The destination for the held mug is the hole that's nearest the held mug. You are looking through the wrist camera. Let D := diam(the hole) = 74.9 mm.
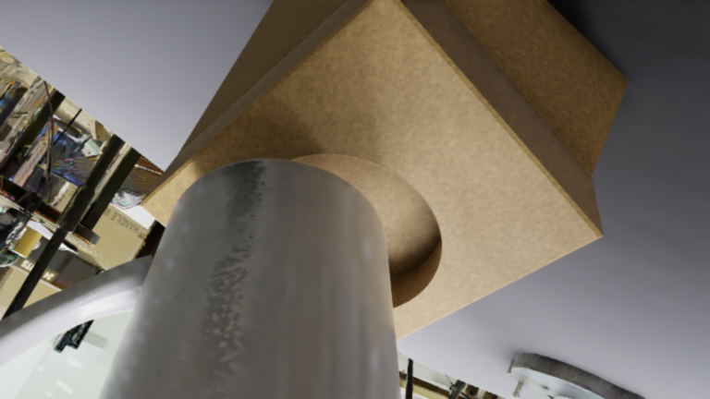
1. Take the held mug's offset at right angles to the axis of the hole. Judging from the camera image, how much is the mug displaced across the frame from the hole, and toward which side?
20.6 mm toward the left
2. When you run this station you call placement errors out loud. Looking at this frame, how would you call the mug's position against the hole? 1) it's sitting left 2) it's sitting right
1
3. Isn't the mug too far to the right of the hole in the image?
No
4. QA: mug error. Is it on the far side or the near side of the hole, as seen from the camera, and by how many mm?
Near side, 7.8 mm
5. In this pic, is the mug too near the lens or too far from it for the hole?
Too near
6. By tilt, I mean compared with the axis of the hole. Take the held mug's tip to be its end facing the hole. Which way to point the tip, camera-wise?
Away from the camera.
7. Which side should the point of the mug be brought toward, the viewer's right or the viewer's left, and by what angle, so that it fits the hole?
The viewer's right, 12°
